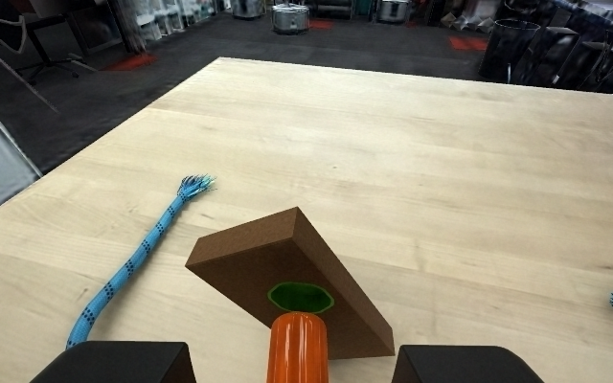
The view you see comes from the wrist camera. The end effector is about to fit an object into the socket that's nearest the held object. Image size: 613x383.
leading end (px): (299, 319)
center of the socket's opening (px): (300, 299)
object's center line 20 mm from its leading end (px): (298, 360)
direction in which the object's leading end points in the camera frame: [0.01, -0.69, 0.72]
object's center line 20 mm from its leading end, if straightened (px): (294, 359)
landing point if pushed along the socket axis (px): (301, 302)
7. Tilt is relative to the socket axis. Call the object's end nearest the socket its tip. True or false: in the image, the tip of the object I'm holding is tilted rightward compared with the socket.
False
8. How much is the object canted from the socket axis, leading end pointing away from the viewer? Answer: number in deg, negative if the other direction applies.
-1
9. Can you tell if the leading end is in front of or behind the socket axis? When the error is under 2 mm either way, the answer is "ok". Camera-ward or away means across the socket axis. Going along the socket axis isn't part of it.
behind
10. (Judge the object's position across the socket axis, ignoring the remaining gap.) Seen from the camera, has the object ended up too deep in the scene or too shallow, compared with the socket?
Too deep
